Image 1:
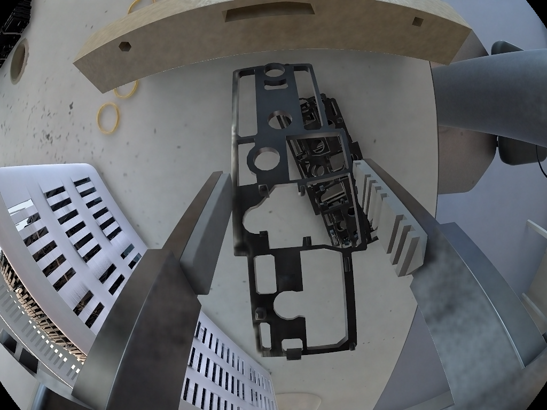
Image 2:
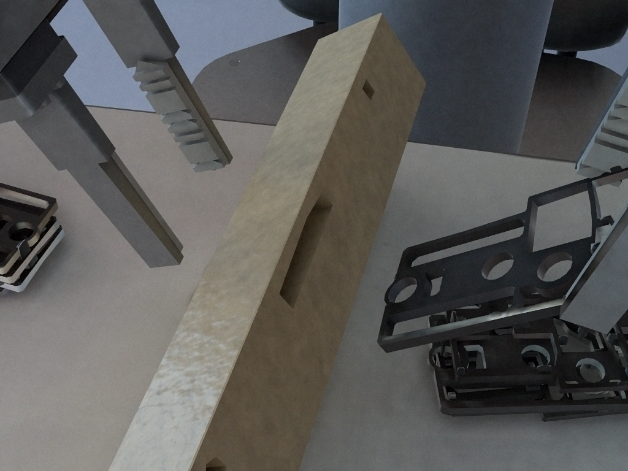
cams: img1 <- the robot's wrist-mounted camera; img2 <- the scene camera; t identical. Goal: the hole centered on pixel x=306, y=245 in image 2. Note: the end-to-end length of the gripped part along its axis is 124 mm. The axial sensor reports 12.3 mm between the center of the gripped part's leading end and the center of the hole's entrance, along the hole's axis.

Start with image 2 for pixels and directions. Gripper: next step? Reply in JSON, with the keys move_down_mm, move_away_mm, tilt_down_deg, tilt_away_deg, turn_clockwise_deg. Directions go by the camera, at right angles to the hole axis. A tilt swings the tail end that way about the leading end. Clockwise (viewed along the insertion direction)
{"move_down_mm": -20.9, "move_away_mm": -16.4, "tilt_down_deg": 2, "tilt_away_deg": 0, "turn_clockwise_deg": 0}
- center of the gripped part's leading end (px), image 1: x=271, y=65
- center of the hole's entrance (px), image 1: x=269, y=9
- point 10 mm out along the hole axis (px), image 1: x=269, y=18
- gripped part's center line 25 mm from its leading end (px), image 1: x=276, y=100
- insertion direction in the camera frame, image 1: [-0.05, -0.97, 0.24]
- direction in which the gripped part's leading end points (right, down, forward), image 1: [-0.08, -0.96, 0.27]
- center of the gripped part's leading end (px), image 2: x=387, y=300
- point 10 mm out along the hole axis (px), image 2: x=334, y=238
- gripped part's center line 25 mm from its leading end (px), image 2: x=461, y=280
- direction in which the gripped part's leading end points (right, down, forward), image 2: [-0.78, 0.26, 0.57]
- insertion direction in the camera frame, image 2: [-0.79, 0.22, 0.57]
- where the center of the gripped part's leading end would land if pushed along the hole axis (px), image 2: x=353, y=307
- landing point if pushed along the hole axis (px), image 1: x=270, y=51
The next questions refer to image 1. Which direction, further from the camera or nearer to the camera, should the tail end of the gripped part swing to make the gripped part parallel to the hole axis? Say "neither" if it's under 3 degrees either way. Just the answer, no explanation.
neither
